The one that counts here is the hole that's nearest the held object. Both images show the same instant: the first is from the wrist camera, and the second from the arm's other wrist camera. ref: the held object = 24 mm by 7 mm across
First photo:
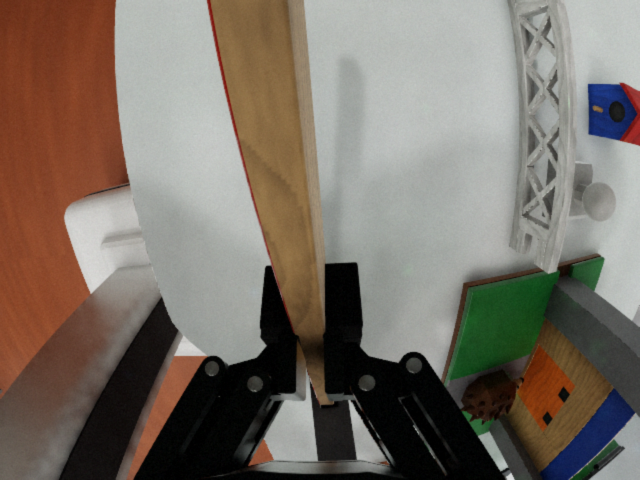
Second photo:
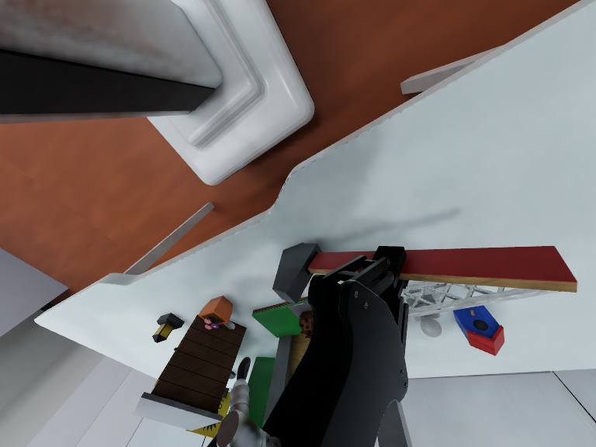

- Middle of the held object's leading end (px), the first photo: (326, 381)
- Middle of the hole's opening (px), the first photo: (326, 382)
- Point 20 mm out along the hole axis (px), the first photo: (325, 373)
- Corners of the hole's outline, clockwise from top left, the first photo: (315, 359), (332, 357), (339, 406), (320, 409)
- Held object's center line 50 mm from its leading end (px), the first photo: (319, 343)
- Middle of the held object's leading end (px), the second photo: (314, 262)
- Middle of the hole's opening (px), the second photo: (312, 262)
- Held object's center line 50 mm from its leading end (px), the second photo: (359, 263)
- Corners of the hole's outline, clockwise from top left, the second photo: (315, 250), (319, 256), (308, 275), (304, 269)
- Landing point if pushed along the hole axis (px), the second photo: (312, 262)
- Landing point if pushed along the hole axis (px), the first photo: (326, 382)
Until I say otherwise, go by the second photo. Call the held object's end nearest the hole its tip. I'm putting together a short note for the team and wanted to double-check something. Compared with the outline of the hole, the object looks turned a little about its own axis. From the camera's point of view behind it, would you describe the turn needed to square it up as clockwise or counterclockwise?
Counterclockwise
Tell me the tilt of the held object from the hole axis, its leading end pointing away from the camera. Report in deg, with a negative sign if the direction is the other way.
-1
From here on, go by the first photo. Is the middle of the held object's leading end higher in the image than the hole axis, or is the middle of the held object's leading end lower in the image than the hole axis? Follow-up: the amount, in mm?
0 mm
